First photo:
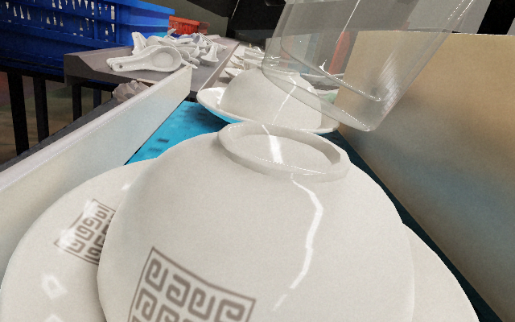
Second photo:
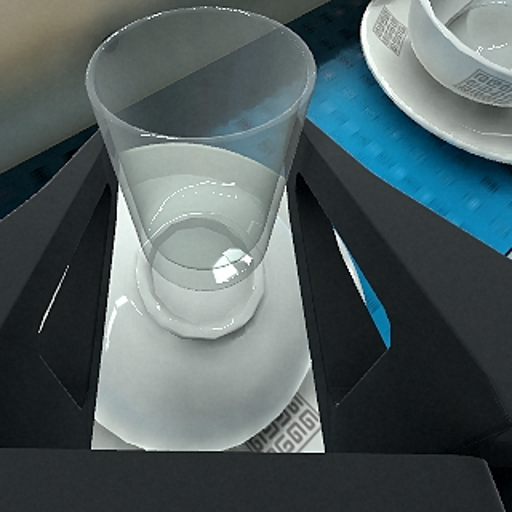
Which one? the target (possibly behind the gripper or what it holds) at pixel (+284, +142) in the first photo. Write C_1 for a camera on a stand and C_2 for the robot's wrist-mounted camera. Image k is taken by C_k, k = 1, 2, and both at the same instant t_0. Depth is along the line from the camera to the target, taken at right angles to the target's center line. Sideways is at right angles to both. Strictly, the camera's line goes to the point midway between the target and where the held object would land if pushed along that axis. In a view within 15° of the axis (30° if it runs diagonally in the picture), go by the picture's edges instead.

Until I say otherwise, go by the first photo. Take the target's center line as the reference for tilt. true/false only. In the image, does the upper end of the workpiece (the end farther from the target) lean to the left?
false
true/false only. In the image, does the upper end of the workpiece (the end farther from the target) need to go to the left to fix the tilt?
true
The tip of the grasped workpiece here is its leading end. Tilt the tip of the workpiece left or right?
Right
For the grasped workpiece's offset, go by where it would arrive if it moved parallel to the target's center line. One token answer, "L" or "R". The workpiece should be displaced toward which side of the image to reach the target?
L
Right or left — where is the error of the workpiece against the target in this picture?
Right
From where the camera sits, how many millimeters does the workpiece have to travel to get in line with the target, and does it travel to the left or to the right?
6.3 mm, to the left
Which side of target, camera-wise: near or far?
Near.
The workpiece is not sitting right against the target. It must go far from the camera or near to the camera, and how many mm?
Far from the camera, by 1.7 mm.
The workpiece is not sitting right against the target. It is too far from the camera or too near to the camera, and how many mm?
Too near to the camera, by 1.7 mm.
